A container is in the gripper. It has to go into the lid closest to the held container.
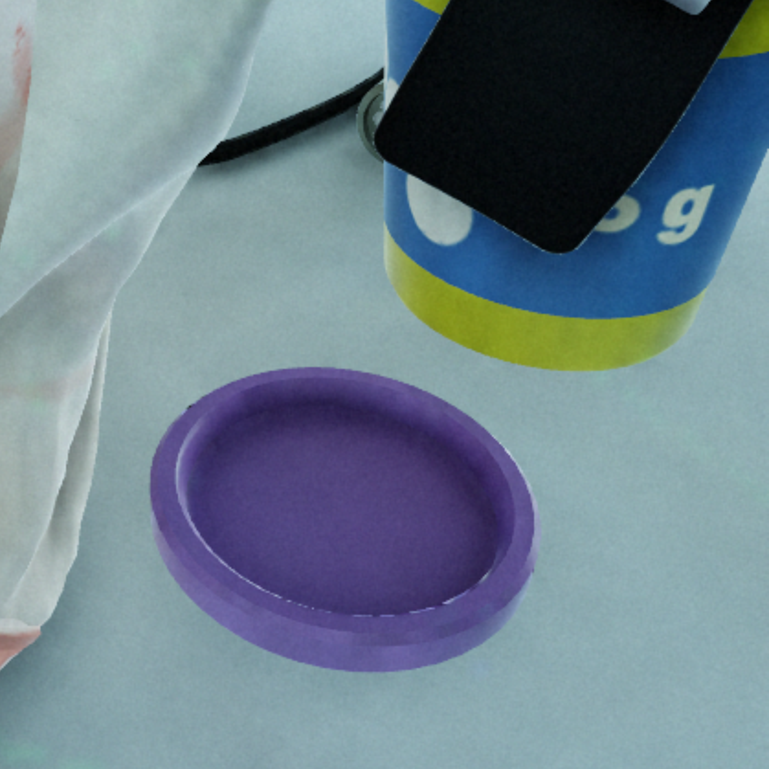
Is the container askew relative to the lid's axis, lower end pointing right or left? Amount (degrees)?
Right, 1.5°

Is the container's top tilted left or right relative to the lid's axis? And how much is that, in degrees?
Left, 1.5°

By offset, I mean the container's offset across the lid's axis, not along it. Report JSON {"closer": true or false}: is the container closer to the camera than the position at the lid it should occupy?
{"closer": false}

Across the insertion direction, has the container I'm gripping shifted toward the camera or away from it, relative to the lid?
It has shifted away from the camera.

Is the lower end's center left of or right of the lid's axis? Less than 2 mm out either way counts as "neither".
Right

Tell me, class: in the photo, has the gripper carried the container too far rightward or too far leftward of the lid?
It has carried it too far rightward.

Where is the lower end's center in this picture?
(533, 283)

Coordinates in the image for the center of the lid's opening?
(343, 482)

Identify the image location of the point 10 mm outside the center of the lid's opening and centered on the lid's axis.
(353, 423)

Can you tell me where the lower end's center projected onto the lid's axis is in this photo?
(371, 327)

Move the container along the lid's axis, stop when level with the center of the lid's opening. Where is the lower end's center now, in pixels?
(491, 433)
